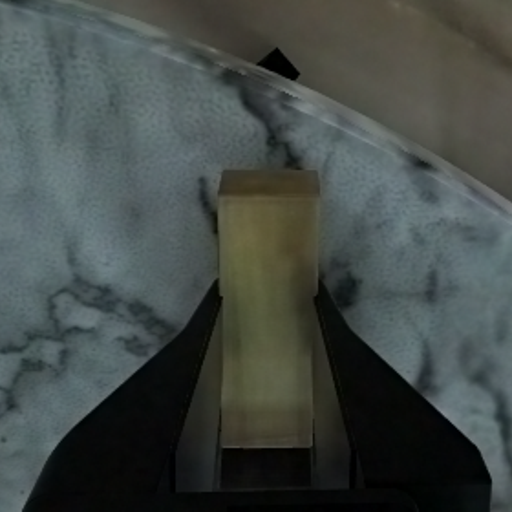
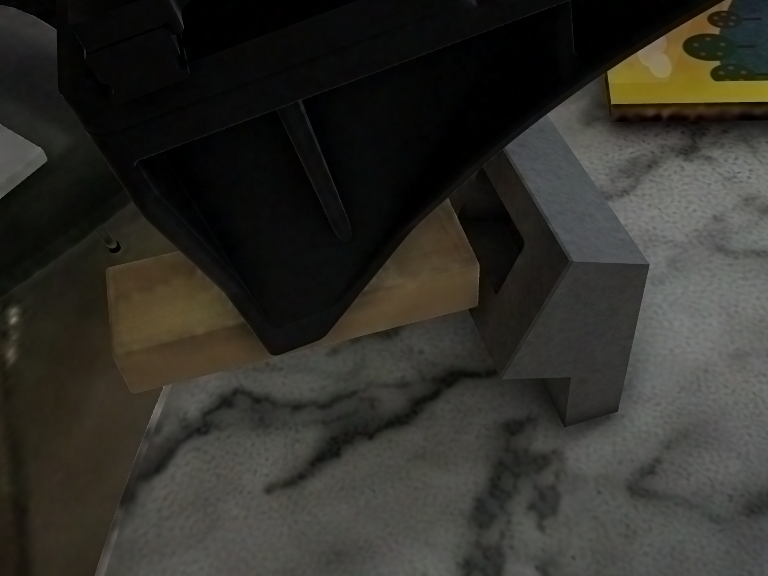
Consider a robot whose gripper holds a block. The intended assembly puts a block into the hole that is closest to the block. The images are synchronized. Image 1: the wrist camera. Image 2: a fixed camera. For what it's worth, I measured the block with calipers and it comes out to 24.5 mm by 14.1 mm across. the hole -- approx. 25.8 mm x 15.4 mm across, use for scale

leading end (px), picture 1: [267, 428]
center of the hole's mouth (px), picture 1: [265, 457]
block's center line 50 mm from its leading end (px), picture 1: [269, 271]
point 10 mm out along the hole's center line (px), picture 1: [265, 441]
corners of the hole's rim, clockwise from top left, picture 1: [219, 430], [311, 427], [313, 486], [216, 489]
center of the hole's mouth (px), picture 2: [488, 229]
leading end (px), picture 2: [461, 246]
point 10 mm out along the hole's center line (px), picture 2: [448, 227]
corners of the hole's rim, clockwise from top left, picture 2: [481, 164], [525, 243], [496, 296], [456, 217]
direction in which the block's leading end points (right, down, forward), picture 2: [0.96, -0.24, 0.13]
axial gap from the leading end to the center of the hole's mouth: 4.2 mm
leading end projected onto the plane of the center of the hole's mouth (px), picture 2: [477, 247]
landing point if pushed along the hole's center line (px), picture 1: [267, 435]
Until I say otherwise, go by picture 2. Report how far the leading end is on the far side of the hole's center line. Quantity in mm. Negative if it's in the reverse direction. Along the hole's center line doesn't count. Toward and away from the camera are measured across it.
+4.2
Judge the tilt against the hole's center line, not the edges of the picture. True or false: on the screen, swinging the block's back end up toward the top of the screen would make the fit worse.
False
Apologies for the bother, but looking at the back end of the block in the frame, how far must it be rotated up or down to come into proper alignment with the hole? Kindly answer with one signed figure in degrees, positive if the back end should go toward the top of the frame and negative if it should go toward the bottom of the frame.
+16°
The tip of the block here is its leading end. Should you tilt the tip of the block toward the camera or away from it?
away
